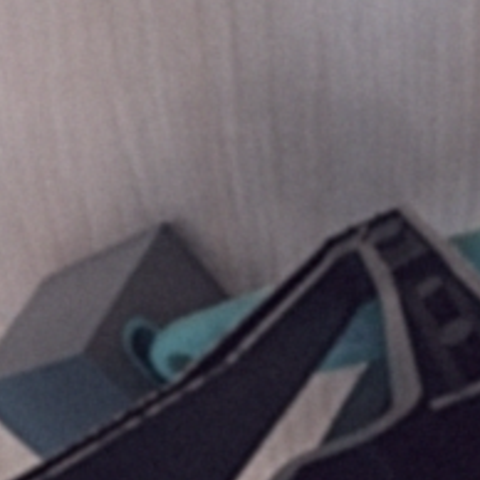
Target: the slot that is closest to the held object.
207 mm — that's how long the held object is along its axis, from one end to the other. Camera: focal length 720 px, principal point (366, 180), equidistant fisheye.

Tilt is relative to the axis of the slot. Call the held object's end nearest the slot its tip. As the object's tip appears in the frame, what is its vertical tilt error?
Tip tilted up

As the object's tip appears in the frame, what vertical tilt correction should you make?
Tip tilted down

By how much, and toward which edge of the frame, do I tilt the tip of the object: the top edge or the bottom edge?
2° toward the bottom edge

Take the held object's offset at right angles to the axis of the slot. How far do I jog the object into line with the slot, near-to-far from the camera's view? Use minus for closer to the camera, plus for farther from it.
+2.3 mm

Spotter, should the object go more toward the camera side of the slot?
No

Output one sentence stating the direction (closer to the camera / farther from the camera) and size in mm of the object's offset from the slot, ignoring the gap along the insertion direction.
The object is 2.3 mm closer to the camera.
